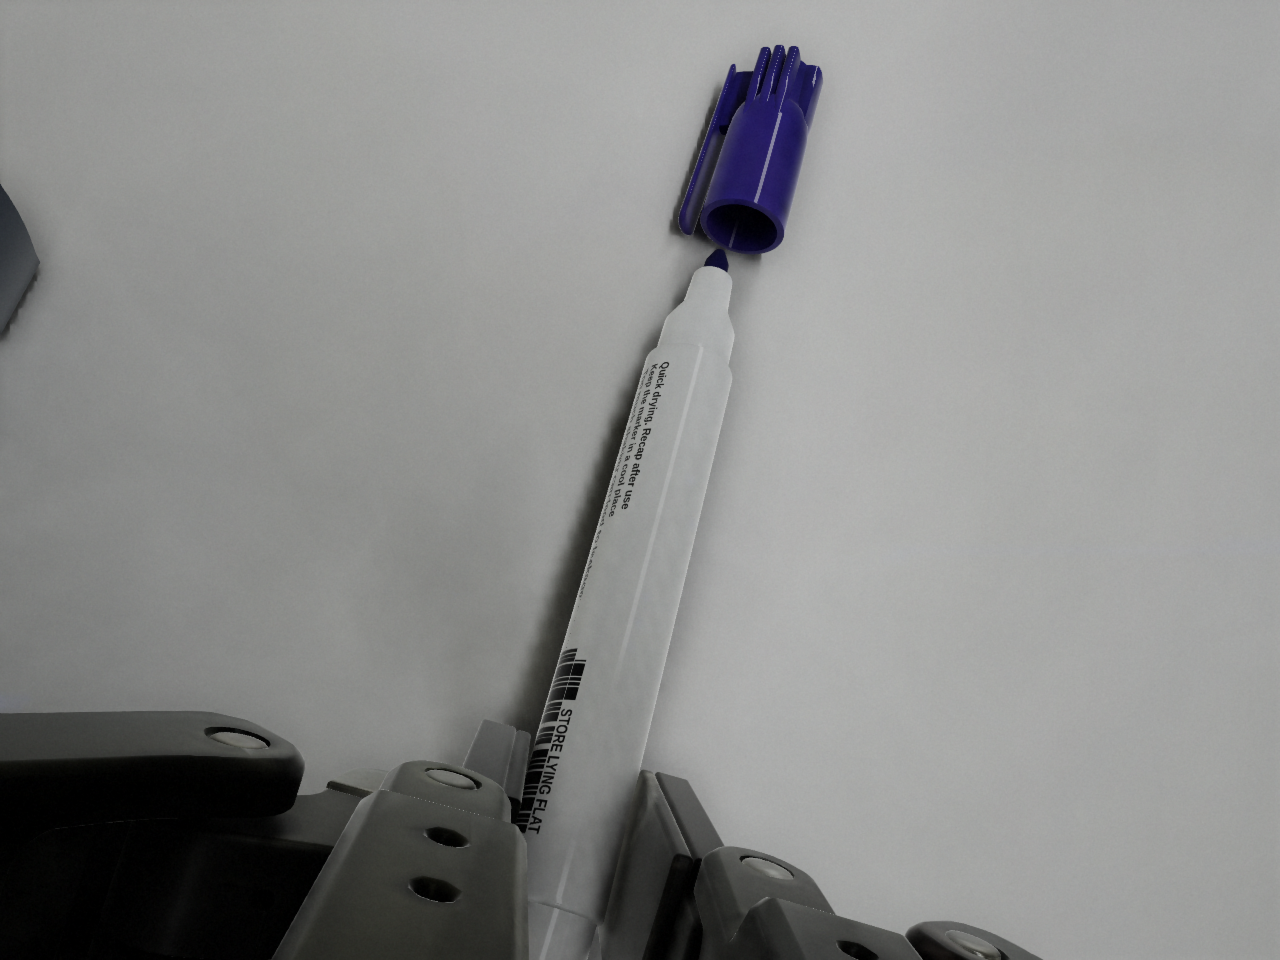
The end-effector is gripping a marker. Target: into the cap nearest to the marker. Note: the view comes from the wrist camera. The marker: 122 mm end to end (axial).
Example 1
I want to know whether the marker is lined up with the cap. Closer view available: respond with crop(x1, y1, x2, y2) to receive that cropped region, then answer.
crop(640, 160, 860, 380)
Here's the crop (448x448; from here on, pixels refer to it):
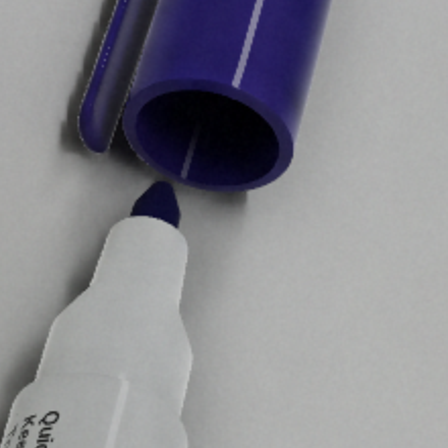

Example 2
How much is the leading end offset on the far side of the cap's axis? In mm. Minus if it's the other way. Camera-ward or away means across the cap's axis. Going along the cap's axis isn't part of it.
2.5

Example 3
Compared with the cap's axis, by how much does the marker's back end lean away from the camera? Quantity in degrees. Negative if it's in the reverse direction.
-9

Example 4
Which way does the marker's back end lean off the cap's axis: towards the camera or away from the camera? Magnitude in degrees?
towards, 9°
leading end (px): x=163, y=184
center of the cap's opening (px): x=206, y=139
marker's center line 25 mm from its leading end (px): x=107, y=398
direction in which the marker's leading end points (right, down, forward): [0.23, -0.83, 0.50]
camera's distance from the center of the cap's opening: 18.8 cm
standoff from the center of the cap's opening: 4.1 mm
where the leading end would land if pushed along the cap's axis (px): x=174, y=148
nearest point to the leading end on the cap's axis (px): x=196, y=176
